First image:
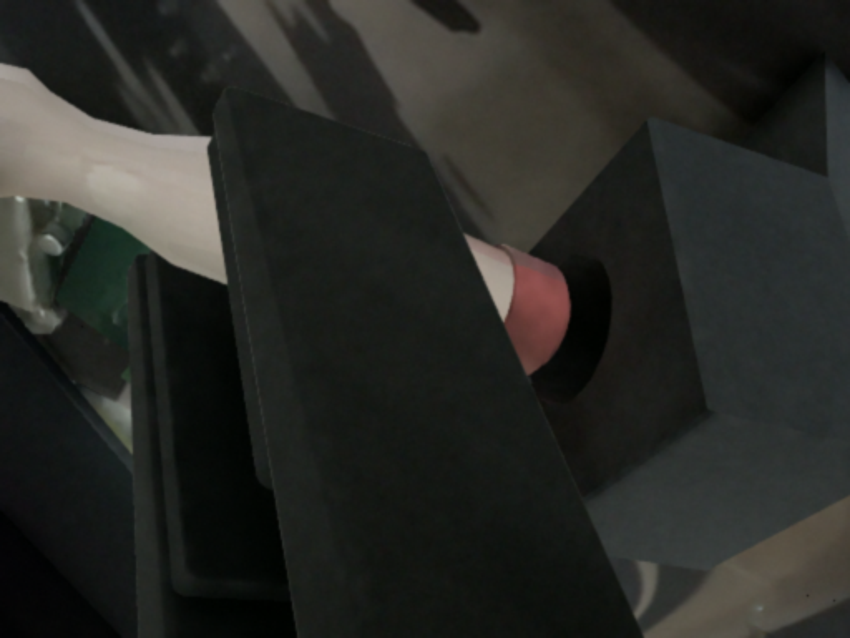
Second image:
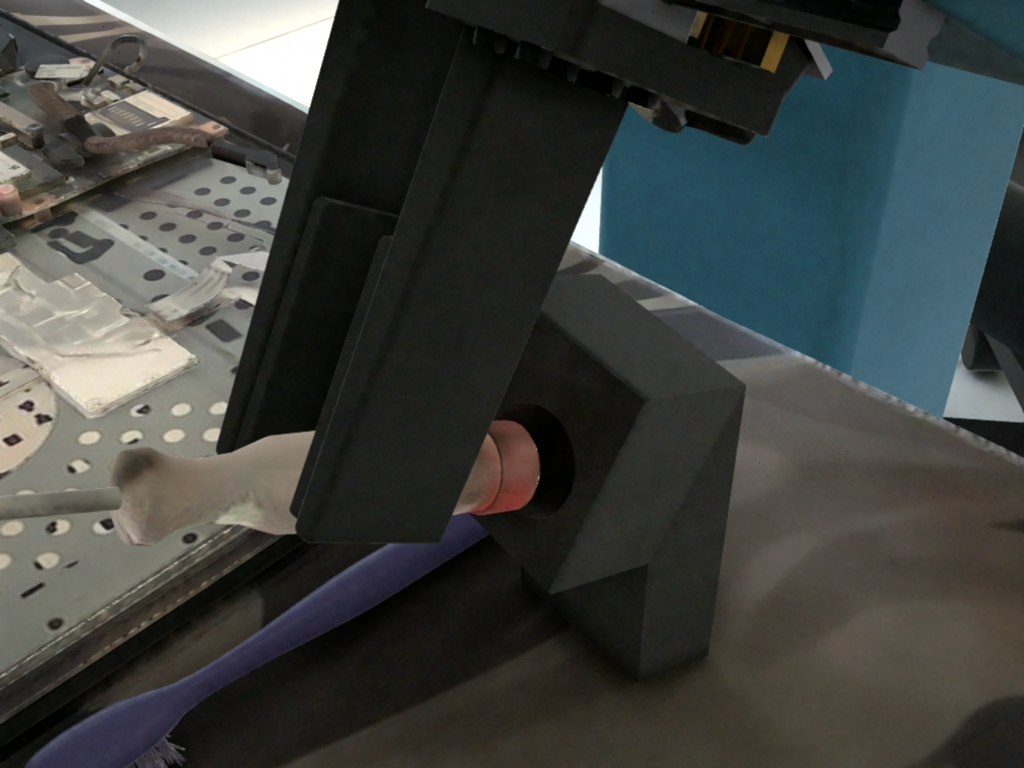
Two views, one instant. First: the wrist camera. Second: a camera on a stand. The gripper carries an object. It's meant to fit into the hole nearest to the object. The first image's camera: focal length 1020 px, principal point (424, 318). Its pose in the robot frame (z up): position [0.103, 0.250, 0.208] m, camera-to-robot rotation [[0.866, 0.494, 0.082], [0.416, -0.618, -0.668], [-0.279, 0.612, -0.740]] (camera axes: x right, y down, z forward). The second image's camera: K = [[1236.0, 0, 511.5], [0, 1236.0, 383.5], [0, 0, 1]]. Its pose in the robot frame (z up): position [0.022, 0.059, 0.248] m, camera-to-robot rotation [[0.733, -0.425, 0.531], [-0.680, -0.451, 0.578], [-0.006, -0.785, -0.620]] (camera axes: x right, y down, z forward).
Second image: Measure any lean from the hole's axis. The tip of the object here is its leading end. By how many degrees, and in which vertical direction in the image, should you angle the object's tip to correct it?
4.5° up
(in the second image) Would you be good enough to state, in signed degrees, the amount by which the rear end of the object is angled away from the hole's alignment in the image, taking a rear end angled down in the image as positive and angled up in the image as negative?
-4.5°
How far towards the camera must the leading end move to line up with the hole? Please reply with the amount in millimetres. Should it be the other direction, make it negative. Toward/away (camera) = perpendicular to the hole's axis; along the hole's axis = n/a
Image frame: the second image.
0
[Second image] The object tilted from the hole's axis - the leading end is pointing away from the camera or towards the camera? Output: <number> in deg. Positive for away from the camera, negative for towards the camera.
-5.5
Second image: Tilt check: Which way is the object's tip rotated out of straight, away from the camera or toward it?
The tip is rotated 5.5° toward the camera.
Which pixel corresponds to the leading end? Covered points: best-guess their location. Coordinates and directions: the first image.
(539, 323)
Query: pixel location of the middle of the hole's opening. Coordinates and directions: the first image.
(567, 328)
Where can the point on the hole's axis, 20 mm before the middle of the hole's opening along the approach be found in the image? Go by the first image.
(423, 293)
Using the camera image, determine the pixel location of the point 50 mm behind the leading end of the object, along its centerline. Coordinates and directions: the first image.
(151, 186)
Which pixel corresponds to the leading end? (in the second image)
(515, 464)
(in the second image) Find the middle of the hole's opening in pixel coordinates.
(529, 460)
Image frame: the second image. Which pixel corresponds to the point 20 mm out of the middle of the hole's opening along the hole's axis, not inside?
(444, 477)
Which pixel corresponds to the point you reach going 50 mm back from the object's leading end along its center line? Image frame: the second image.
(245, 487)
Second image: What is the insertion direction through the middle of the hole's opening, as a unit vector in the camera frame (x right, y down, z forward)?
[0.68, -0.08, 0.73]
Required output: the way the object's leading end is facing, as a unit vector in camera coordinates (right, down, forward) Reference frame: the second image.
[0.75, -0.02, 0.66]
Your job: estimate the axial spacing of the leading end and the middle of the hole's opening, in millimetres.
4 mm
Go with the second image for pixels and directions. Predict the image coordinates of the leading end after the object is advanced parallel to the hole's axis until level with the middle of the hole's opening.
(531, 461)
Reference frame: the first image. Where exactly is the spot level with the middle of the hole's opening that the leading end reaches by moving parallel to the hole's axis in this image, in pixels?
(566, 329)
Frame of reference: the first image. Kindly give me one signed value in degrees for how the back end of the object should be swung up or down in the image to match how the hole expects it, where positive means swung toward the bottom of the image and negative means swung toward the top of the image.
+4.9°
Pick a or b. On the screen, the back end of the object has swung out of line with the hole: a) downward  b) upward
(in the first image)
b
